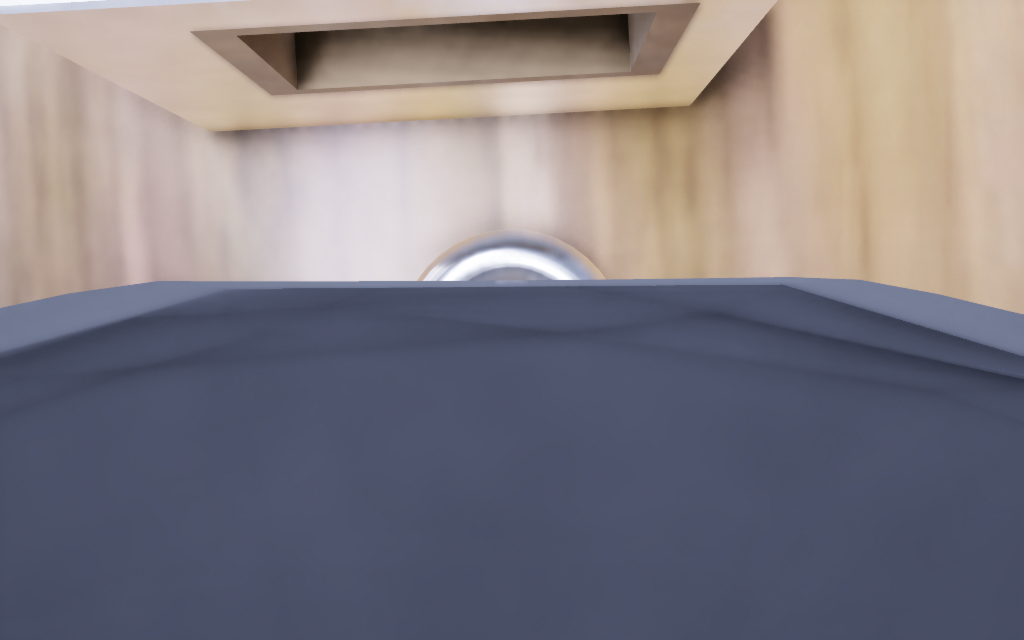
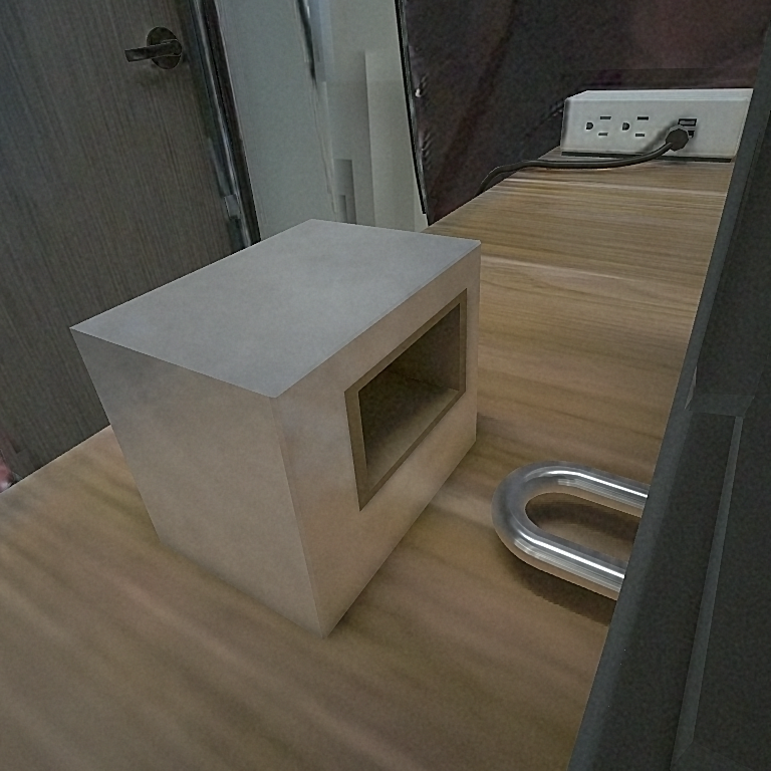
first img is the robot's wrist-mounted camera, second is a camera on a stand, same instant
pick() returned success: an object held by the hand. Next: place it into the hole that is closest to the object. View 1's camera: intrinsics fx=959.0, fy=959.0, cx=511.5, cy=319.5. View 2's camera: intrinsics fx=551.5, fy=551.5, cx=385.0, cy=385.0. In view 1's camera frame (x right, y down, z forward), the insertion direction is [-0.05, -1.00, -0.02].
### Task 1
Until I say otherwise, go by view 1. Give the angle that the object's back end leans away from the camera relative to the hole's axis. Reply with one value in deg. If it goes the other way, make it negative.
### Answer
0
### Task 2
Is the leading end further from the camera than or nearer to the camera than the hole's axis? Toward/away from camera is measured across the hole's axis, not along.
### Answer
further
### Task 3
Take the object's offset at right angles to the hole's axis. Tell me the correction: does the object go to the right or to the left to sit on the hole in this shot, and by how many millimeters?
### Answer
To the left, 5.3 millimeters
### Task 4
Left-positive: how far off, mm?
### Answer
-5.3 mm
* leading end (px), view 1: (505, 229)
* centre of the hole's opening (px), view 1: (455, 55)
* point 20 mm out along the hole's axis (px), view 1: (464, 224)
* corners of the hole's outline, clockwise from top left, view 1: (236, 35), (657, 12), (630, 71), (297, 89)
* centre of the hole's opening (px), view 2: (417, 391)
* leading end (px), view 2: (496, 490)
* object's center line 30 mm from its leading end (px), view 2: (623, 534)
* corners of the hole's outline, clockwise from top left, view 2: (357, 391), (459, 302), (459, 391), (369, 491)
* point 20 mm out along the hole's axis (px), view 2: (497, 414)
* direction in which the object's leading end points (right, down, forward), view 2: [-0.84, -0.24, 0.48]
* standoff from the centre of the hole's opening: 18.9 mm
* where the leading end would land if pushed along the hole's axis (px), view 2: (429, 465)
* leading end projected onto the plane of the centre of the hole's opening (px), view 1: (498, 99)
